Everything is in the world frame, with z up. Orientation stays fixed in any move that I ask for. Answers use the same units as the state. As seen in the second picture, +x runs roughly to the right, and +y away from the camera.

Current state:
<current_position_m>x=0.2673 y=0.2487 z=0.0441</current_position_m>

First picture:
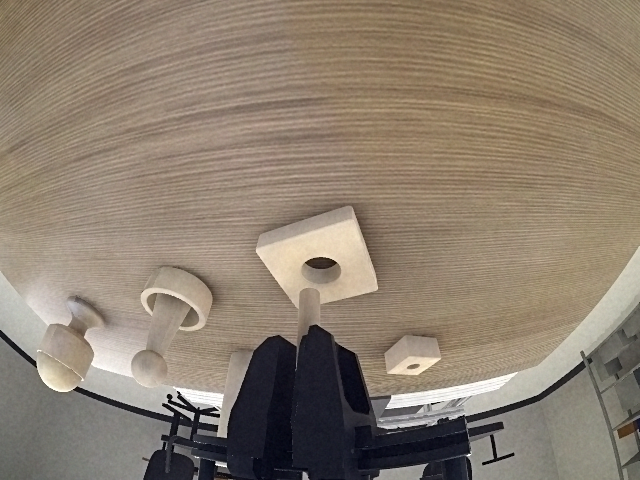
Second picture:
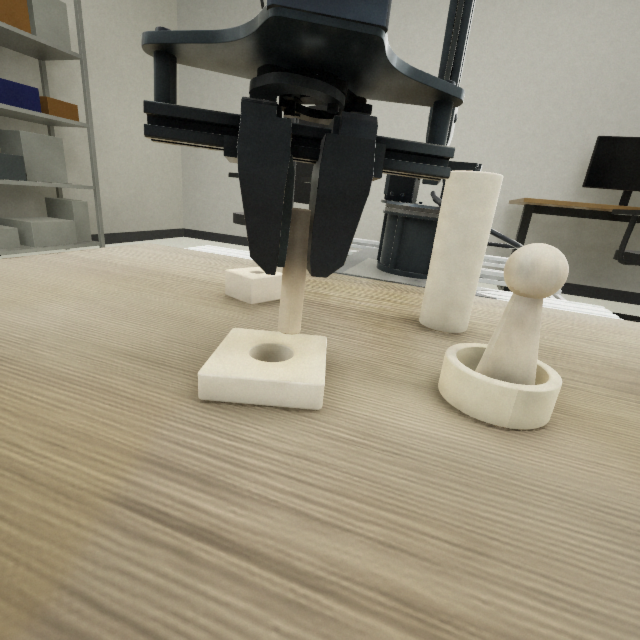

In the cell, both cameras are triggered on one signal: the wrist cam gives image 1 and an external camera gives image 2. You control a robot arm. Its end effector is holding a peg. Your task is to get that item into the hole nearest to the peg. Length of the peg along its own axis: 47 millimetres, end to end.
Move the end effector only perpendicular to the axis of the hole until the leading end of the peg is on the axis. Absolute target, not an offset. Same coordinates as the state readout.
x=0.2608 y=0.2473 z=0.0441
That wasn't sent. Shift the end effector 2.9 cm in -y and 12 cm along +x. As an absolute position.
x=0.3873 y=0.2197 z=0.0441
